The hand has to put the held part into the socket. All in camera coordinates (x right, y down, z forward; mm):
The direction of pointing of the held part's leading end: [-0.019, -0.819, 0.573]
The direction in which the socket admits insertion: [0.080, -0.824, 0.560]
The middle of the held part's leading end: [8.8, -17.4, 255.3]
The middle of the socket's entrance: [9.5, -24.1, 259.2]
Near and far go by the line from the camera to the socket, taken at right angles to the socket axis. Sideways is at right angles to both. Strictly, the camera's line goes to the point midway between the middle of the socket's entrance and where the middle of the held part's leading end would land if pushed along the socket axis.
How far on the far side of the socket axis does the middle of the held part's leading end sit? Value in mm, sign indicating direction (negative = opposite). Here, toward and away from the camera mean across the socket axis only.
0
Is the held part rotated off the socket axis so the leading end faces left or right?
Left
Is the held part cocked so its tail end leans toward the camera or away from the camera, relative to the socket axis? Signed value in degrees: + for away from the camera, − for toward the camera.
-1
